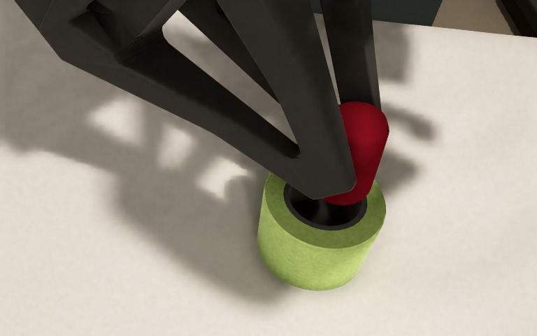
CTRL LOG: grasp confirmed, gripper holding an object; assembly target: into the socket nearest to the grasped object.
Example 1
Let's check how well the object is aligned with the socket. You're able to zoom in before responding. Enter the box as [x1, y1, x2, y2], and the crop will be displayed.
[230, 80, 430, 280]
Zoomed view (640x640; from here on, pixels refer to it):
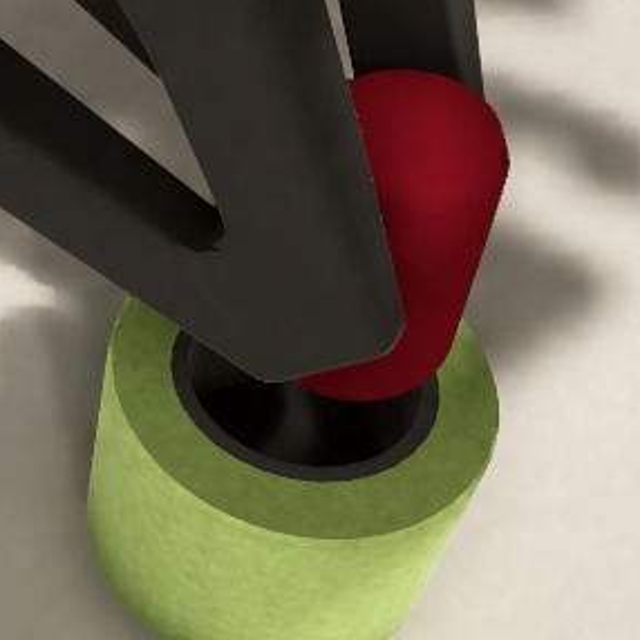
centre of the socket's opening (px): [305, 370]
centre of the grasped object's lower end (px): [349, 325]
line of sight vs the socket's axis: 40 deg
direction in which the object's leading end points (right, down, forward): [-0.05, 0.65, 0.76]
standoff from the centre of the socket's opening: 5 mm
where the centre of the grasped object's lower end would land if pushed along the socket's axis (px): [336, 363]

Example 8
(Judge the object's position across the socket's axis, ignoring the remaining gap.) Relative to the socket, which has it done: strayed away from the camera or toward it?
away

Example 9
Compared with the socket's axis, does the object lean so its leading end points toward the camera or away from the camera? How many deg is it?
away, 2 deg

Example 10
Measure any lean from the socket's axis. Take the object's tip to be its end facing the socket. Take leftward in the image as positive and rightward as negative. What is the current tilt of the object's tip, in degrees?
-2°

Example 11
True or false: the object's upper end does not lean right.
true
